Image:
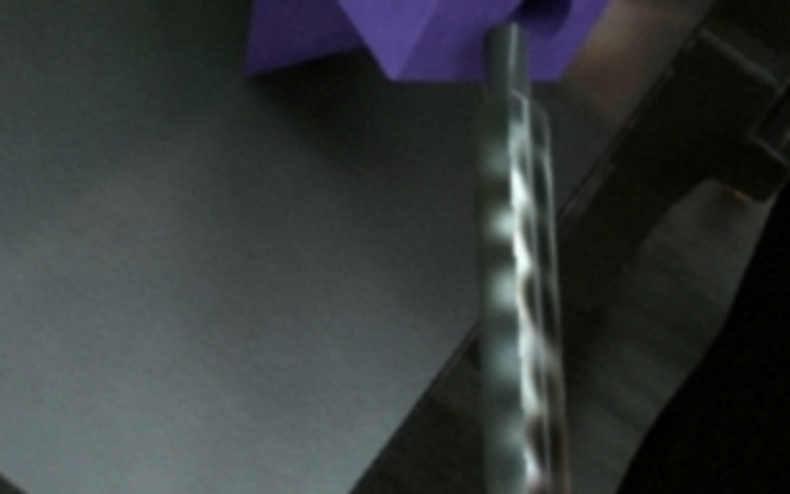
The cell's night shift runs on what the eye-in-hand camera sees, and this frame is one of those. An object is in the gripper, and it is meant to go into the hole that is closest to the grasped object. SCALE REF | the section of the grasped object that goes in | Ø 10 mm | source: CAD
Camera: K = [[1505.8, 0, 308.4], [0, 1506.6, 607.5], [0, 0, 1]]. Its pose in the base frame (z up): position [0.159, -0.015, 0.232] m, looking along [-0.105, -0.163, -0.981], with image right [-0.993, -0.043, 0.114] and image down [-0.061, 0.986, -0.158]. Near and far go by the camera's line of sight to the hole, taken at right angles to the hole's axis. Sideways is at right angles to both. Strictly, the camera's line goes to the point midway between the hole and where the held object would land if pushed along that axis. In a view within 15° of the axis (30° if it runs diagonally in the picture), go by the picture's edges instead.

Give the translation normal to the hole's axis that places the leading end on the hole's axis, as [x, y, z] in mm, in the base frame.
[-6.5, -2.5, -3.4]
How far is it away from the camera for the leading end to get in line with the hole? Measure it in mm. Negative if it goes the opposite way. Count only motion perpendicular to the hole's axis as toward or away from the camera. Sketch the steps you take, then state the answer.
Leading end at [504, 37], hole at [534, 22]
Gap along the axis ≈ 3.0 mm
Pushed straight in, it lands at [493, 21]
Its miss has a component of 27.0 px closer to the camera
Scale that way ≈ 4.17 px/mm
Offset = 27.0 / 4.17 = 6.5 mm
Answer: +6.5
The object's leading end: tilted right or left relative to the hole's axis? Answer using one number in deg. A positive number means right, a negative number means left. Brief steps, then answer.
Leading end at [504, 37]
50 mm back along its center line: [521, 378]
If it were straight, that would be at [704, 321]
The difference has a component of 180.1 px left
At about 8.34 px/mm, that's 180.1 / 8.34 = 21.6 mm
Its rear end leans asin(21.6 / 50) = 26° that way, so its leading end points right
Answer: +26
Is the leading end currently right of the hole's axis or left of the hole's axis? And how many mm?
4.2 mm left
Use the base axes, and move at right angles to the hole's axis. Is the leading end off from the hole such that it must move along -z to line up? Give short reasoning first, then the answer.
Move right ≈ 4.2 mm, along [-0.70, -0.52, 0.49]
Move farther from the camera ≈ 6.5 mm, along [-0.55, -0.05, -0.84]
z: 4.2 × 0.49 + 6.5 × -0.84 = -3.4 mm
Answer: Yes
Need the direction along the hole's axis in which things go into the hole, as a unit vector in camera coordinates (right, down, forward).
[-0.45, -0.83, 0.34]
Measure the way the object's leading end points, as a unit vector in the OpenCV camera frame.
[0.00, -0.96, 0.29]
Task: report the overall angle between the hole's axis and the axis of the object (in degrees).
27
